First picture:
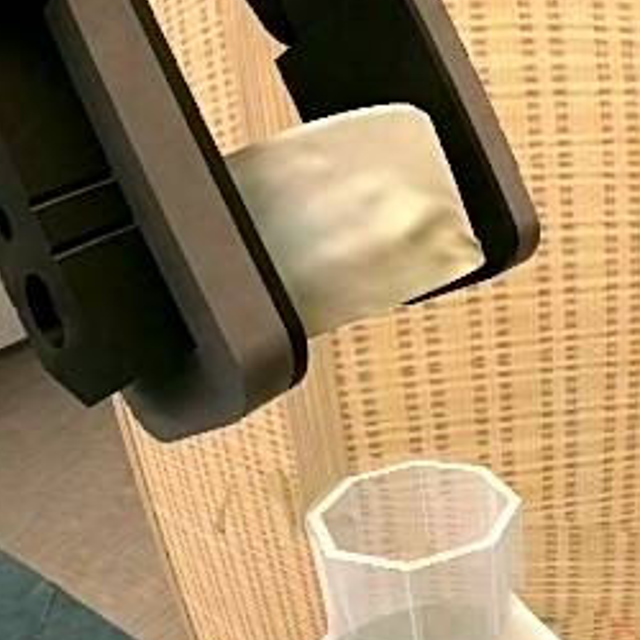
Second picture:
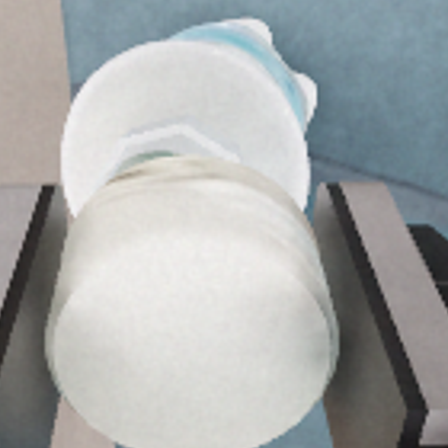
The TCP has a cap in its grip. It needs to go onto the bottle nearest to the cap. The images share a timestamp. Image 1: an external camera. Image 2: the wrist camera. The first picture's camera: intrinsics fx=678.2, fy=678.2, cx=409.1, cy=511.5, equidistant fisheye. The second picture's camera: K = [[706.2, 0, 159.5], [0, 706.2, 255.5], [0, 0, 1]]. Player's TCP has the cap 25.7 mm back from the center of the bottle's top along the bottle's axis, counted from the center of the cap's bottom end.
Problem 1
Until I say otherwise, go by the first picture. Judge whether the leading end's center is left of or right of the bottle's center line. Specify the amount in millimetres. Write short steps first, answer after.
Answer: Leading end at x=339, y=309, bottle at x=413, y=507
Gap along the axis ≈ 25.7 mm
Pushed straight on, it lands at x=373, y=521
Its miss has a component of 41.5 px left
Scale that way ≈ 8.32 px/mm
Offset = 41.5 / 8.32 = 5.0 mm
Answer: Left, 5.0 mm
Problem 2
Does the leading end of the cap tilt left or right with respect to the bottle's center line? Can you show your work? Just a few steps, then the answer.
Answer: Leading end at x=339, y=309
10 mm back along its center line: x=304, y=220
If it were straight, that would be at x=325, y=214
The difference has a component of 21.2 px left
At about 9.94 px/mm, that's 21.2 / 9.94 = 2.1 mm
Its rear end leans asin(2.1 / 10) = 12° that way, so its leading end points right
Answer: Right
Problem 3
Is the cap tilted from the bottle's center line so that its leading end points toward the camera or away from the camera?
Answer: Toward
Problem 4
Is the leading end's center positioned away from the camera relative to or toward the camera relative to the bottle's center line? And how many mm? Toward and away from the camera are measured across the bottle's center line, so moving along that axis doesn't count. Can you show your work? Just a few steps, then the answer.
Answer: The first picture: leading end at x=339, y=309, bottle at x=413, y=507
The second picture: leading end at x=189, y=273, bottle at x=170, y=206
Let g be the gap along the axis, d the offset away from the first picture's camera, and s the offset to the right in the first picture
s ≈ -5.0 mm
In the first picture it looks 21.3 mm out along the axis: 0.87 g + 0.5 d + 0.02 s = 21.3
In the second picture it looks 6.9 mm out along the axis: 0.25 g + 0.88 d - 0.4 s = 6.9
Solving: g = 25.6 mm, d = -1.7 mm
Answer: Toward, 1.7 mm
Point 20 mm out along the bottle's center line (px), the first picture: x=392, y=349
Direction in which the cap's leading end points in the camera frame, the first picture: [0.33, 0.86, 0.40]
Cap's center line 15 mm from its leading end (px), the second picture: x=190, y=349
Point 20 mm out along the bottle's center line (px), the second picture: x=156, y=242
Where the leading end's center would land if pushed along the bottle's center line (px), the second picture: x=200, y=221
